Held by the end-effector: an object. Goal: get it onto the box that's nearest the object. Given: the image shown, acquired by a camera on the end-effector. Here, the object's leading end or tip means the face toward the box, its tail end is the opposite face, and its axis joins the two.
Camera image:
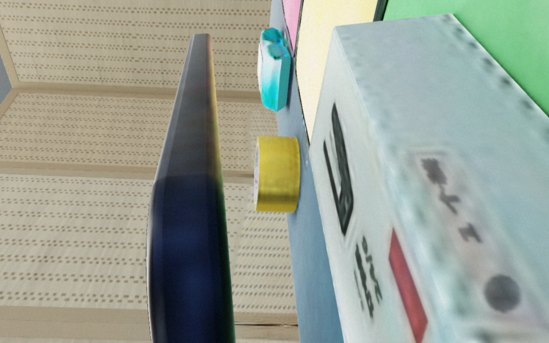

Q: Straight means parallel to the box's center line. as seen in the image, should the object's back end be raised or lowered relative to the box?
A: it should be raised.
